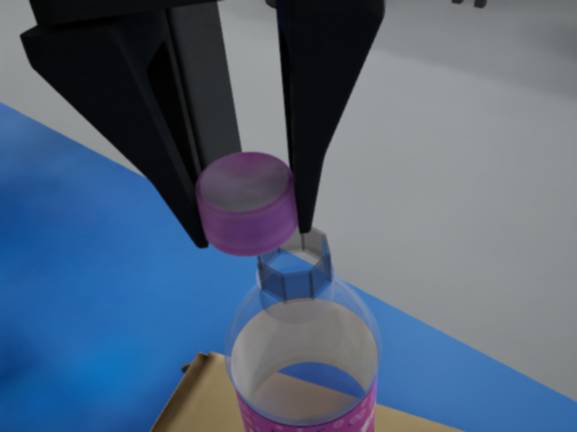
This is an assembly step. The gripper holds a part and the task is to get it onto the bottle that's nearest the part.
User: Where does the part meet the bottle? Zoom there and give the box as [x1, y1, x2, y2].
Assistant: [130, 110, 370, 350]
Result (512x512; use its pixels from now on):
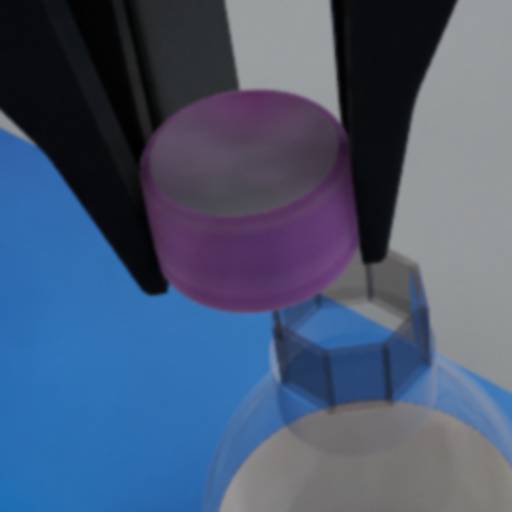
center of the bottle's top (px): [346, 295]
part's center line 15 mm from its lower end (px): [245, 161]
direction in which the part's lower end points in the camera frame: [0.07, 0.71, 0.70]
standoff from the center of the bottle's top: 9 mm
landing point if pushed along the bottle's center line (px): [265, 277]
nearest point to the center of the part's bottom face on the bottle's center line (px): [342, 253]

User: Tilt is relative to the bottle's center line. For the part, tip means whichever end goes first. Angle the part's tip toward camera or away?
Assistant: toward

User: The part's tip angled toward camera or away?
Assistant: away

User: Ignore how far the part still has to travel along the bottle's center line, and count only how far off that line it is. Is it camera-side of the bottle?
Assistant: No.

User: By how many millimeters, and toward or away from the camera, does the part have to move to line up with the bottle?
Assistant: 6 mm toward the camera.

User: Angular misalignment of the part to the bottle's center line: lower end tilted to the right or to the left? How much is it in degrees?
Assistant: 0°
